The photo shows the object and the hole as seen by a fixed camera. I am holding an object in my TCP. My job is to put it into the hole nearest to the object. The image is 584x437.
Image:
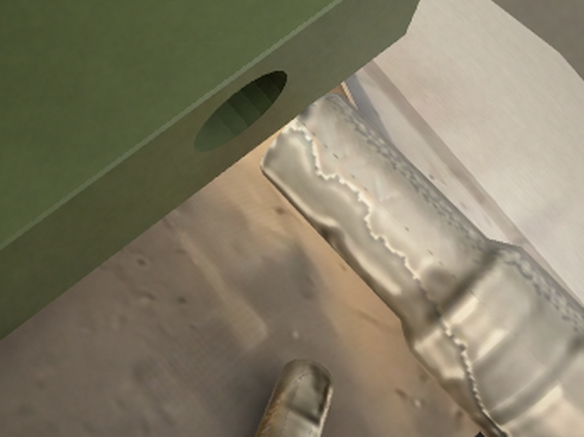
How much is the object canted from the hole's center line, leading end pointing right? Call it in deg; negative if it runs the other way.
-4
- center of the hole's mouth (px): [241, 112]
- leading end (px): [299, 131]
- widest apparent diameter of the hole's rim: 118 px
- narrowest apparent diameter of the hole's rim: 35 px
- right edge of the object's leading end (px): [339, 92]
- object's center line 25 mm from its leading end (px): [410, 244]
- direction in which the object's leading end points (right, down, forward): [-0.67, -0.71, 0.21]
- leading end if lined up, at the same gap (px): [274, 151]
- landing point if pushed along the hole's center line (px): [266, 92]
